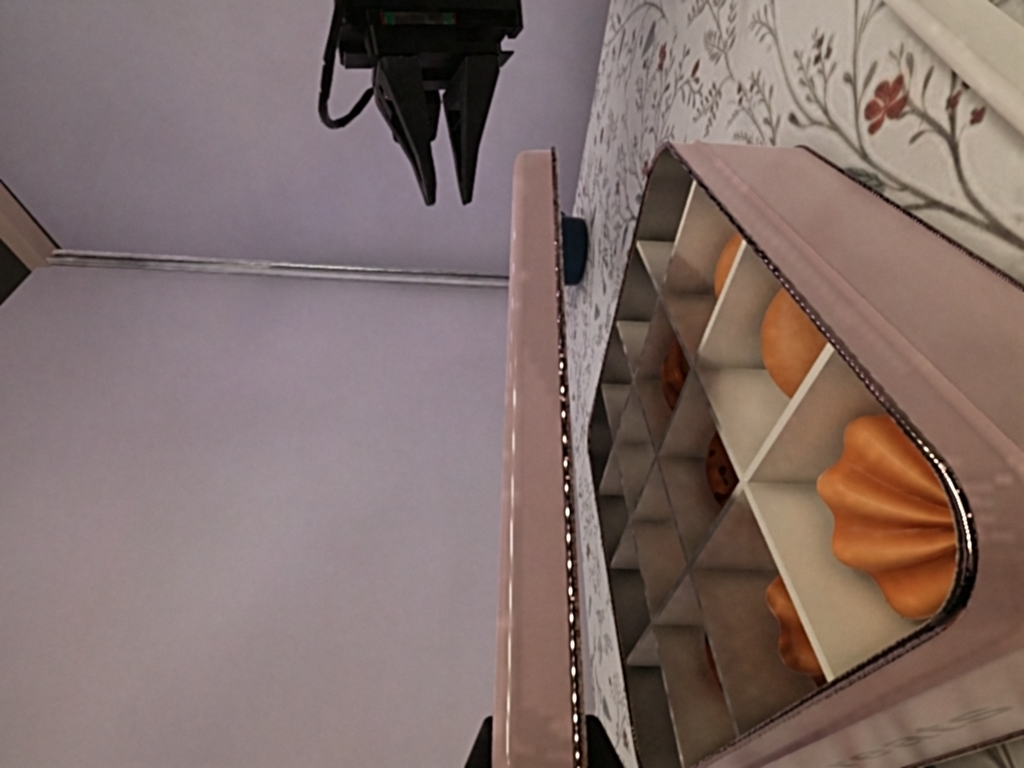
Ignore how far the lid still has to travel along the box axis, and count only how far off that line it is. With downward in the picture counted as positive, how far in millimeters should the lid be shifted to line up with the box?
-13.8 mm
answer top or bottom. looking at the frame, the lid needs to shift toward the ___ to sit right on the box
top
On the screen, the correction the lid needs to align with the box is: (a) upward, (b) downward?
(a) upward
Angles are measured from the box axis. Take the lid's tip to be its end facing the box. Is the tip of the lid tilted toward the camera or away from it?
toward
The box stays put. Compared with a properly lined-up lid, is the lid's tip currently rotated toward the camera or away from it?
The tip is rotated 6° toward the camera.
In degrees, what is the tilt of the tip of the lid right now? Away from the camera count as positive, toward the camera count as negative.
-6°
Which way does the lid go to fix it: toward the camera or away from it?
Toward the camera, 7.3 mm.
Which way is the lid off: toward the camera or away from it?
Away from the camera, 7.3 mm.
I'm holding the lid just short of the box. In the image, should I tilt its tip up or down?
Down
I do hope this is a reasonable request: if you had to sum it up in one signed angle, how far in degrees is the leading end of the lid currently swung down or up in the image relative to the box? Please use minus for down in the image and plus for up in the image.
+2°
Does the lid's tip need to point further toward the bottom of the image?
Yes
